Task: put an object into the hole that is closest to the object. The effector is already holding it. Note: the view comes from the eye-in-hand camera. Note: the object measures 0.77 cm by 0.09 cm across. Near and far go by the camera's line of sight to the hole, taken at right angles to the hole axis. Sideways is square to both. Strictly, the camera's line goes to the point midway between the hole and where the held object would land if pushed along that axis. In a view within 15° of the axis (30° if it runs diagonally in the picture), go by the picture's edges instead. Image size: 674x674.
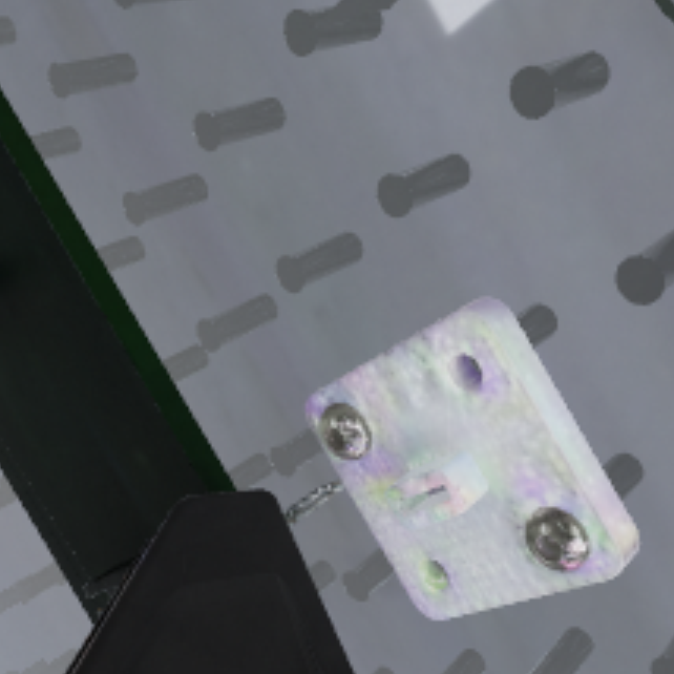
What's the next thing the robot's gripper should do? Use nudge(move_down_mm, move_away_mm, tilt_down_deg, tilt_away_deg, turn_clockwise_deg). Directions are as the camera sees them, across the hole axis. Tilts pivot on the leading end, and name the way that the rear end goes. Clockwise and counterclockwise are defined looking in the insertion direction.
nudge(8.8, -1.6, 0, 0, -3)
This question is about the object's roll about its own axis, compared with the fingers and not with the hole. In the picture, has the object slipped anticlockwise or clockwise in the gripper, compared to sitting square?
clockwise
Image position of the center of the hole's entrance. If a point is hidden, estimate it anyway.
(422, 501)
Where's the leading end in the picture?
(337, 483)
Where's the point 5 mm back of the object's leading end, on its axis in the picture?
(312, 500)
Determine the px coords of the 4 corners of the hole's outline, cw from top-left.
(395, 503), (443, 484), (451, 499), (403, 517)
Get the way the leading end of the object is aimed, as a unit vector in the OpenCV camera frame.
[0.61, -0.37, 0.70]
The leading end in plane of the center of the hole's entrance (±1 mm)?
No
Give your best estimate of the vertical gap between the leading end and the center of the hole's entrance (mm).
8.9
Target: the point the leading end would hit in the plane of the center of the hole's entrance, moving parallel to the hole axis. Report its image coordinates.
(377, 454)
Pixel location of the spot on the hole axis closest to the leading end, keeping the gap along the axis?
(384, 532)
